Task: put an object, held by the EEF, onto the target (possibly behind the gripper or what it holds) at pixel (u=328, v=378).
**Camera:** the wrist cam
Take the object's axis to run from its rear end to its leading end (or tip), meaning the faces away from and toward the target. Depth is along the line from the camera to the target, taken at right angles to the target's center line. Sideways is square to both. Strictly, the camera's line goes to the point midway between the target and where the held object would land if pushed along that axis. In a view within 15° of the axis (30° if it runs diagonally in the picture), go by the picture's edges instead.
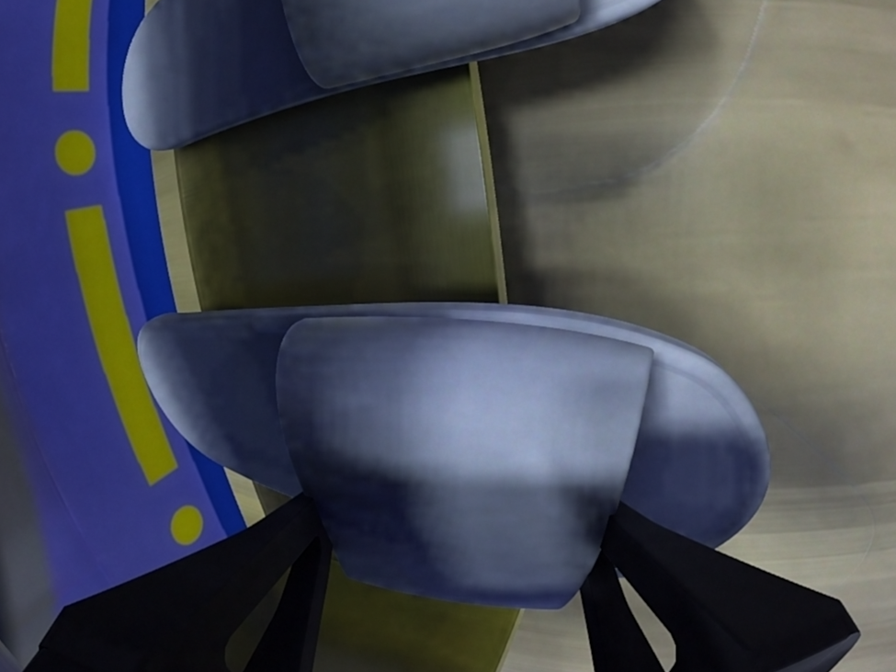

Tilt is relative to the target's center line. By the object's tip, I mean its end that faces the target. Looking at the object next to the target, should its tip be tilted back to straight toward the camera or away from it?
Its tip should be tilted back away from the camera.
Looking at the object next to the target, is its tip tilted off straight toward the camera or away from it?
Its tip is tilted off toward the camera.
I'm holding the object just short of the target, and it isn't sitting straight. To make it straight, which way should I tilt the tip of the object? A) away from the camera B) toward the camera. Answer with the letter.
A
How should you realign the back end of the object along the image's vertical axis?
Tilt it up
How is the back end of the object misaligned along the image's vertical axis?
Tilted down
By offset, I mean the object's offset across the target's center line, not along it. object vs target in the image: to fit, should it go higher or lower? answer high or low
high
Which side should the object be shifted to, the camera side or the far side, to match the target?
The far side, 16.8 mm.
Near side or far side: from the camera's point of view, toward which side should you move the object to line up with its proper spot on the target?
Far side
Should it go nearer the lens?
No
